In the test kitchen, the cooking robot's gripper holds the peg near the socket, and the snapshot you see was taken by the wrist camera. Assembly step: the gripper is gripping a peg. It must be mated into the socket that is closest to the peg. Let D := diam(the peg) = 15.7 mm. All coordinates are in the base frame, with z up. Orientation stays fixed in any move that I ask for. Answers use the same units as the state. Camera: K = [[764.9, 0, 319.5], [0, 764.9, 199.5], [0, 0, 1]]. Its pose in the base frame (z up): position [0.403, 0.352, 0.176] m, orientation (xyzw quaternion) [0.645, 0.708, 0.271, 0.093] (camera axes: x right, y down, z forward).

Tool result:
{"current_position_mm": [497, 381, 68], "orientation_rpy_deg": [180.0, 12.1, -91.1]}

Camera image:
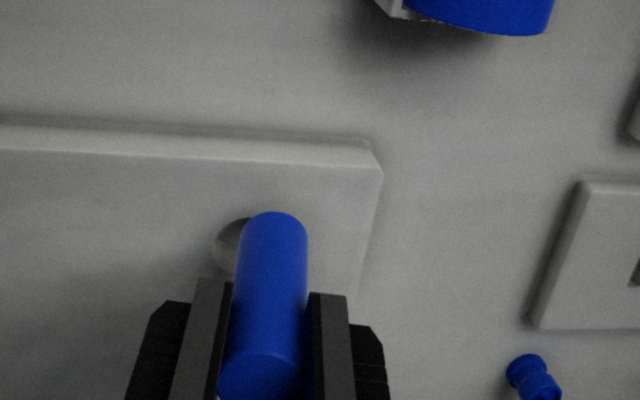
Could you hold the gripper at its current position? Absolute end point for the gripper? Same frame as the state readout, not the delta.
[497, 381, 68]
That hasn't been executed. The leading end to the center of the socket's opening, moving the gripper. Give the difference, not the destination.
[10, -4, -11]
